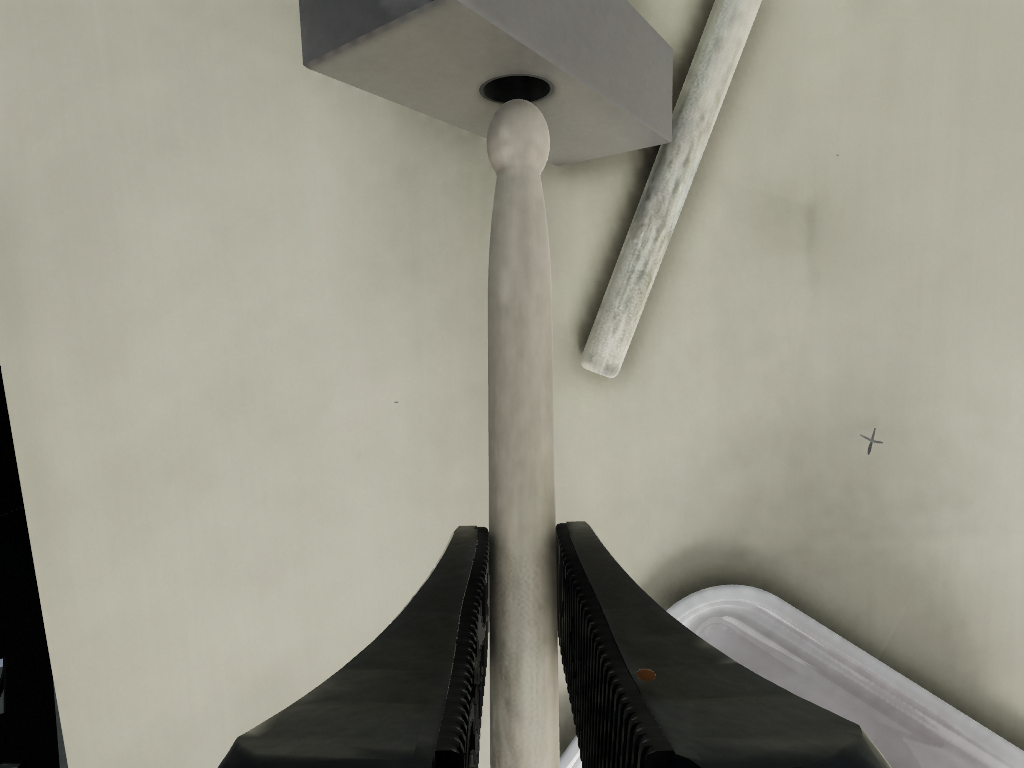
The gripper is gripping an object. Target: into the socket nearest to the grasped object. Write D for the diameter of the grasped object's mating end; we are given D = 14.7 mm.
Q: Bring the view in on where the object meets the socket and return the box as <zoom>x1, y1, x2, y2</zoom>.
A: <zoom>400, 40, 670, 310</zoom>
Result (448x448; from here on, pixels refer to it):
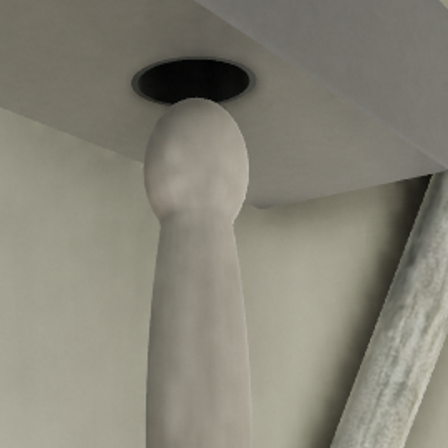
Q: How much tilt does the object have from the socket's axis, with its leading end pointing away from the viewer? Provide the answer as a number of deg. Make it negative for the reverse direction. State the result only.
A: 12
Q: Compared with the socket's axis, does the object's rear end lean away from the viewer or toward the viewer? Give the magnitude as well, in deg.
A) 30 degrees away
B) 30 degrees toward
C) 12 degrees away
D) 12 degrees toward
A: D
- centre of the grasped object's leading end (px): [195, 104]
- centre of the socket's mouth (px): [193, 83]
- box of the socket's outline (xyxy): [137, 59, 249, 105]
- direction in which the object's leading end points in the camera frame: [-0.01, -1.00, 0.09]
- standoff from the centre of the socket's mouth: 2.7 mm
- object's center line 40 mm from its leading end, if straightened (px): [201, 394]
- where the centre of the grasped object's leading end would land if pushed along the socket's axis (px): [194, 84]
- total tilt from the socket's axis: 12 degrees
